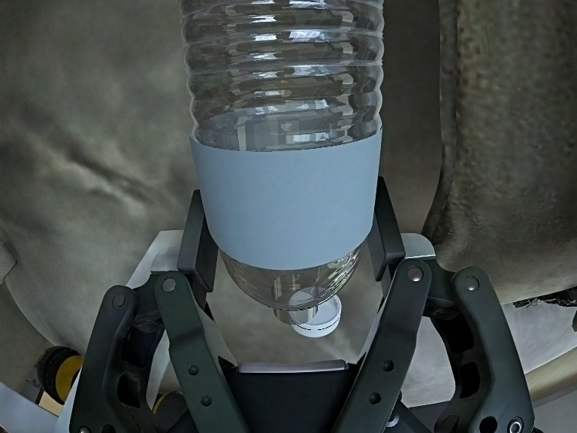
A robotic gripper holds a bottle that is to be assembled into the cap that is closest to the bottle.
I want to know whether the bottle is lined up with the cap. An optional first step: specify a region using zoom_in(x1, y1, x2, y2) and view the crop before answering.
zoom_in(180, 130, 400, 350)
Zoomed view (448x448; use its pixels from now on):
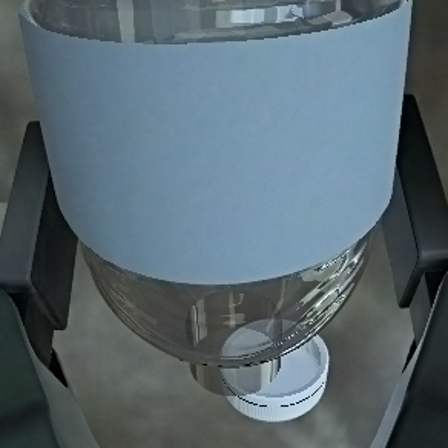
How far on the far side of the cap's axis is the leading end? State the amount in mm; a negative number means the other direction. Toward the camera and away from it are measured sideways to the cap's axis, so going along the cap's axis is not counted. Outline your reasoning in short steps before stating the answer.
Leading end at (235, 360), cap at (274, 356)
Gap along the axis ≈ 1.2 mm
Pushed straight in, it lands at (235, 363)
Its miss has a component of 6.8 px to the near side
Scale that way ≈ 2.95 px/mm
Offset = 6.8 / 2.95 = 2.3 mm
Answer: -2.3
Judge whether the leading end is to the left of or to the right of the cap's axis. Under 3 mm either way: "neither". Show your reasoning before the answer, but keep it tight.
Leading end at (235, 360), cap at (274, 356)
Gap along the axis ≈ 1.2 mm
Pushed straight in, it lands at (235, 363)
Its miss has a component of 39.0 px left
Scale that way ≈ 3.94 px/mm
Offset = 39.0 / 3.94 = 9.9 mm
Answer: left
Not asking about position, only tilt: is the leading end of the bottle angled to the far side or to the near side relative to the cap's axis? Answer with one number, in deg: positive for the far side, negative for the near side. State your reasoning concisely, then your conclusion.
If it were straight, the bottle would be seen about 40° from end-on
It's seen about 40° from end-on
Its tail end leans 40 - 40 = 0°
Answer: 0
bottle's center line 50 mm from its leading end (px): (226, 197)
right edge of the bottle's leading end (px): (281, 359)
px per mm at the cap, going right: 3.9
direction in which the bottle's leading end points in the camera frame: [0.05, 0.85, 0.53]
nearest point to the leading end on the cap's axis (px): (274, 353)
